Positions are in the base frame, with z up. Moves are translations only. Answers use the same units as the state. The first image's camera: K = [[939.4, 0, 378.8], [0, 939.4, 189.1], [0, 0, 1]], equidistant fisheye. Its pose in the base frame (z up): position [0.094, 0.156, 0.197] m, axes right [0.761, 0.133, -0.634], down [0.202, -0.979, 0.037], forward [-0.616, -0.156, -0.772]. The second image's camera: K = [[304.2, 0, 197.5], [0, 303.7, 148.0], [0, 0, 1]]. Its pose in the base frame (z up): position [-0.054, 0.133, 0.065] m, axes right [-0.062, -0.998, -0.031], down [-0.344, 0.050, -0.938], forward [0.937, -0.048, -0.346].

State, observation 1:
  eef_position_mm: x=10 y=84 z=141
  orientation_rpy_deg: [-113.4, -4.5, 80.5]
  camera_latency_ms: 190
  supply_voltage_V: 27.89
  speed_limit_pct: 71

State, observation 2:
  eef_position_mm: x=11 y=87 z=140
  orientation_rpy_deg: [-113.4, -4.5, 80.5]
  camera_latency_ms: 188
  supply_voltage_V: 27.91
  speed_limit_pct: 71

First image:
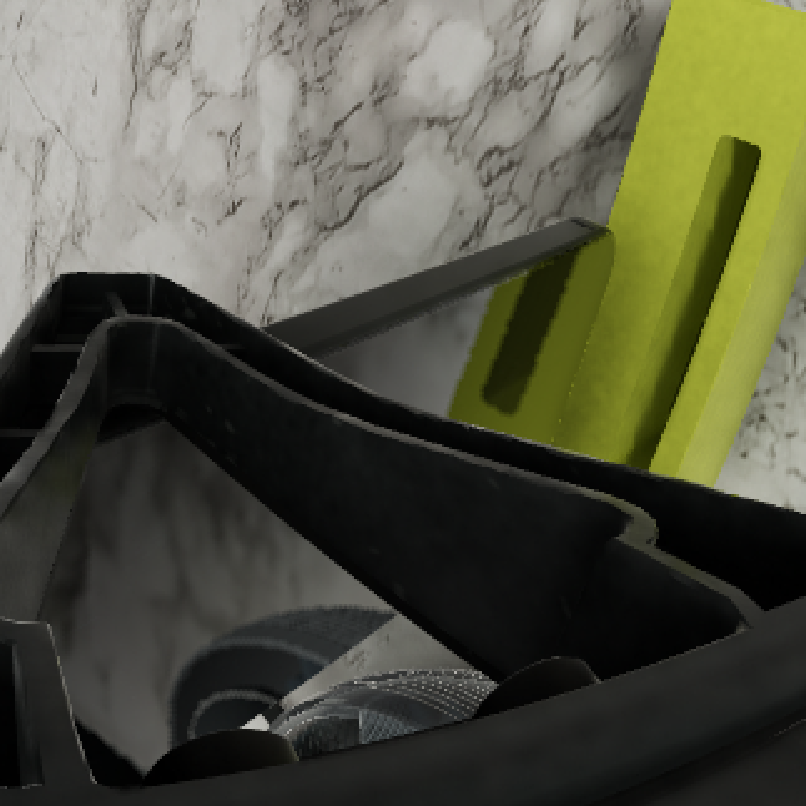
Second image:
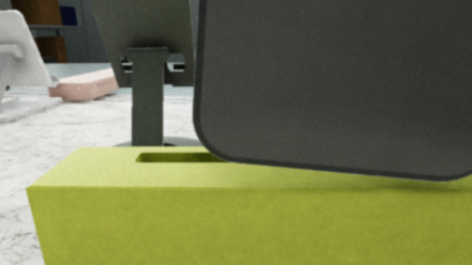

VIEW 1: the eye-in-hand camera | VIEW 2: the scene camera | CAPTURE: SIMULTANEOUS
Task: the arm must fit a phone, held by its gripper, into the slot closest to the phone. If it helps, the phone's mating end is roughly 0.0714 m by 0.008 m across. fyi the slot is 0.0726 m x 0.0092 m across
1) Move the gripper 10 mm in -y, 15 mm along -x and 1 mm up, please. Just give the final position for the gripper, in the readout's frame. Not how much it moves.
x=-4 y=77 z=141

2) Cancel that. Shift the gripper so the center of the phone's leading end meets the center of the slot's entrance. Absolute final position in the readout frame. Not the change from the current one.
x=33 y=103 z=136
